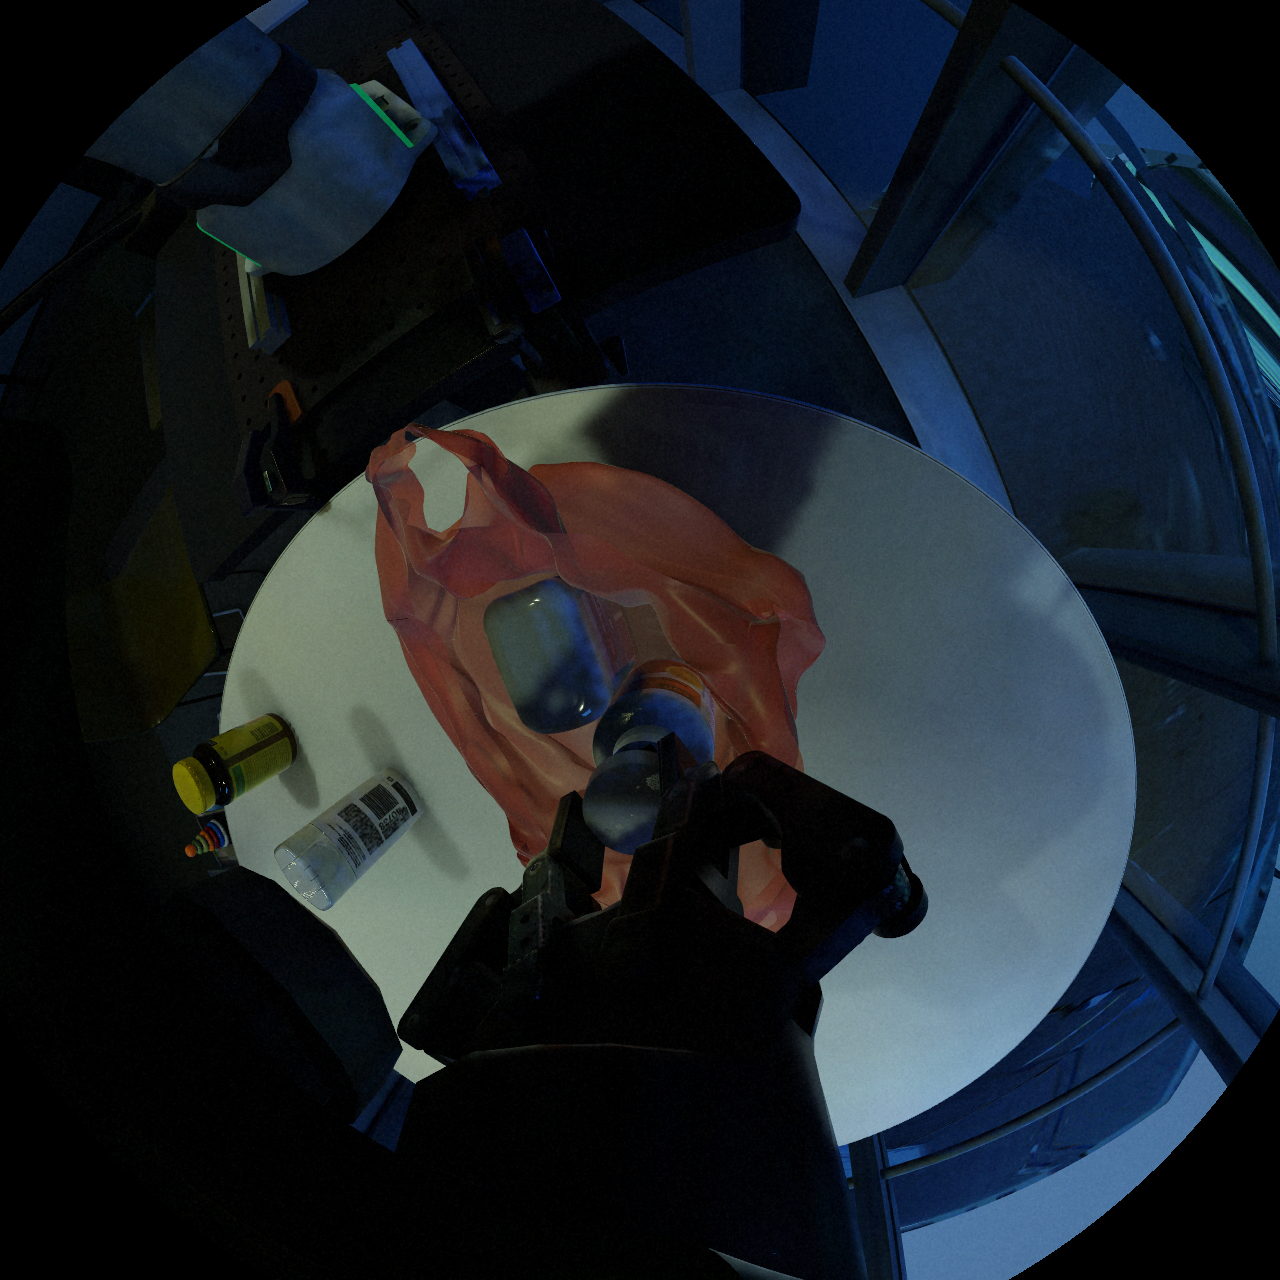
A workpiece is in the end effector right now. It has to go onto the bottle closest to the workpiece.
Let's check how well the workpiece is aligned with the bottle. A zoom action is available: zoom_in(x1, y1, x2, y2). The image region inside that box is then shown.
zoom_in(550, 670, 740, 860)
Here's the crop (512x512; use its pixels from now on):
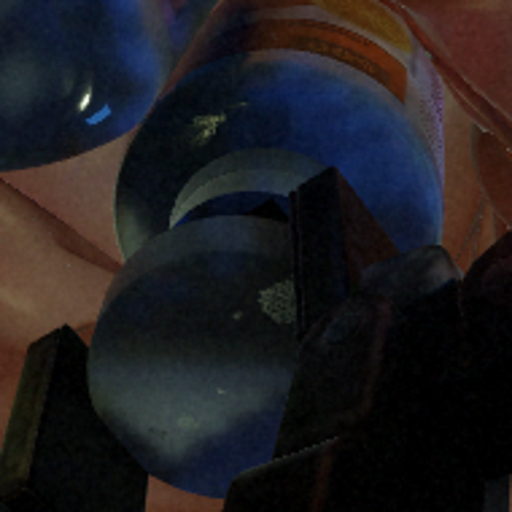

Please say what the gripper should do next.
Swing the workpiece's back end 5° to the left, pivoting on its leading end. Then push it straight on.

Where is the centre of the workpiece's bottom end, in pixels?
[238, 342]

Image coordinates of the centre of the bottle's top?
[257, 284]

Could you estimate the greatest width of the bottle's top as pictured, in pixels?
207

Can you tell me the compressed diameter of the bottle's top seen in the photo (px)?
178

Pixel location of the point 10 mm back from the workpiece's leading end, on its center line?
[234, 379]

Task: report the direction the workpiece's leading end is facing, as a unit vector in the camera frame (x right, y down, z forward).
[0.05, -0.21, 0.98]

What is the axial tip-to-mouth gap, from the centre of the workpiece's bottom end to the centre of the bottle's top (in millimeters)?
18

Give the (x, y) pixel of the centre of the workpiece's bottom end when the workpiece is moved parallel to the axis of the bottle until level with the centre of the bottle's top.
[256, 283]

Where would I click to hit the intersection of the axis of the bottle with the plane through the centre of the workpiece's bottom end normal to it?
[239, 343]
